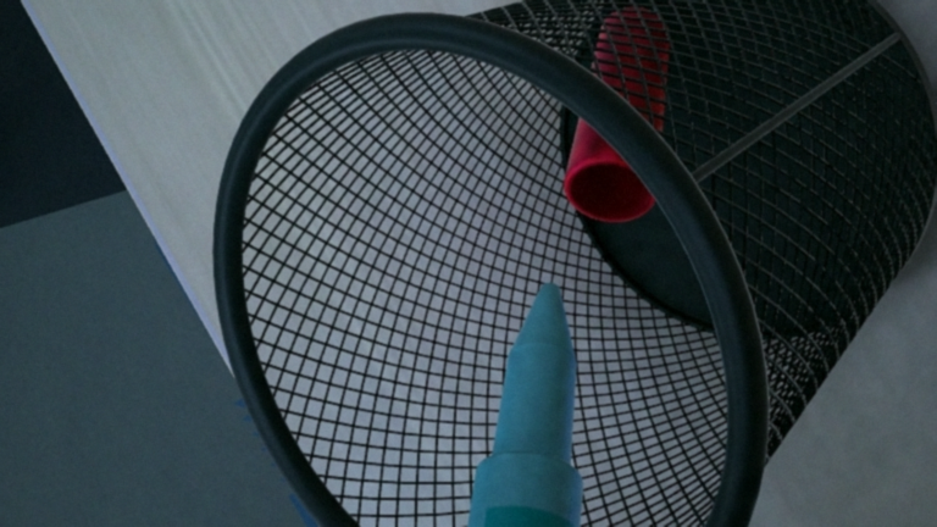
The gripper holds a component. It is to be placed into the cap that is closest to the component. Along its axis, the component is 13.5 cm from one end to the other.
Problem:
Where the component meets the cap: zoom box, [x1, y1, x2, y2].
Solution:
[400, 100, 770, 470]
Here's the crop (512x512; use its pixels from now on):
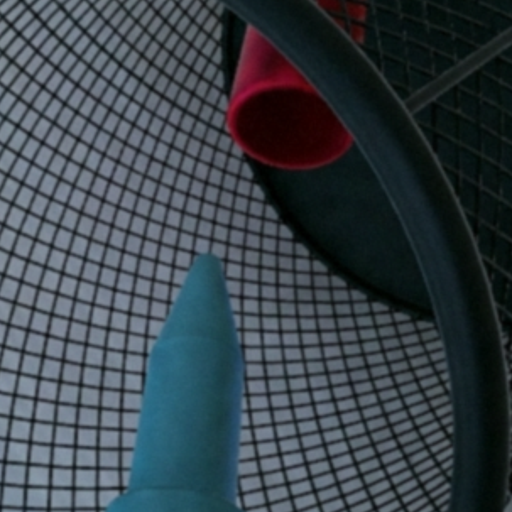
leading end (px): (208, 258)
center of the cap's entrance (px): (290, 127)
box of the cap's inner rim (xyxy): [236, 89, 345, 164]
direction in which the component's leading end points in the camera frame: [0.13, -0.79, 0.60]
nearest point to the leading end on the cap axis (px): (269, 253)
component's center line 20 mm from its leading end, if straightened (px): (181, 396)
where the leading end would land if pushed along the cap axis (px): (232, 134)

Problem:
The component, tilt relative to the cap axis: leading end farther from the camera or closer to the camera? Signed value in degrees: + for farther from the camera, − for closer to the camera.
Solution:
-1.3

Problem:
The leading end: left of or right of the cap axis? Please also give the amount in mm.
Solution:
7.1 mm left

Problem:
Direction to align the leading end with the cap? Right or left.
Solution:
right

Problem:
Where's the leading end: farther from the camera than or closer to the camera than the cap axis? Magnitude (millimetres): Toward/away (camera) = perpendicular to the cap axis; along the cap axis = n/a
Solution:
3.1 mm farther

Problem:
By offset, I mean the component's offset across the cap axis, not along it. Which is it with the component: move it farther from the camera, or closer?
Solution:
Move it closer to the camera, 3.1 mm.

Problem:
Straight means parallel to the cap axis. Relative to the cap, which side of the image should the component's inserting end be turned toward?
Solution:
Right

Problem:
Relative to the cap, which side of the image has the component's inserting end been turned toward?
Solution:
Left
